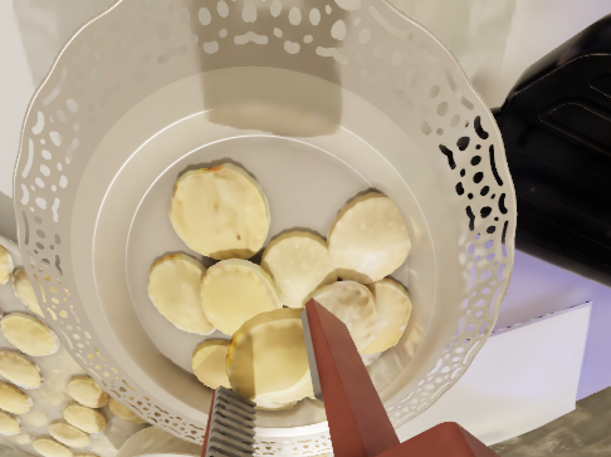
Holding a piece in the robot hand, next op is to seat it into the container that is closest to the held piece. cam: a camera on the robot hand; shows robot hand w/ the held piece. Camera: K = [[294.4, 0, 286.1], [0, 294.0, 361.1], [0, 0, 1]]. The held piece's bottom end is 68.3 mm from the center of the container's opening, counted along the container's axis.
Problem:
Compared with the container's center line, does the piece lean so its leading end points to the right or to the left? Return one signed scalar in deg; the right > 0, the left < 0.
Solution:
-8
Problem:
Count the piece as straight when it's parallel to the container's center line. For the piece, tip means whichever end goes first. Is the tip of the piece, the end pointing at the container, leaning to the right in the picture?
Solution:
No
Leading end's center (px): (281, 361)
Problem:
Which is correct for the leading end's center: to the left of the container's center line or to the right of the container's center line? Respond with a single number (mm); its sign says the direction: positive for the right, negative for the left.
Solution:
18
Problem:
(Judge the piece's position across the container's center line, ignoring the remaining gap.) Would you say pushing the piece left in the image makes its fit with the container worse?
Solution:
No
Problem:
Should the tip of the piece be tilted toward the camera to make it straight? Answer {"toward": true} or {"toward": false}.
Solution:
{"toward": false}
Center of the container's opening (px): (255, 311)
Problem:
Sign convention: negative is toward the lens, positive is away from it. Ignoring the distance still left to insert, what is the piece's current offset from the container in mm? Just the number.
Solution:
-15
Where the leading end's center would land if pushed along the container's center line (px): (288, 295)
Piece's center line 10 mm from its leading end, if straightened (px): (280, 376)
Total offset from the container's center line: 24 mm
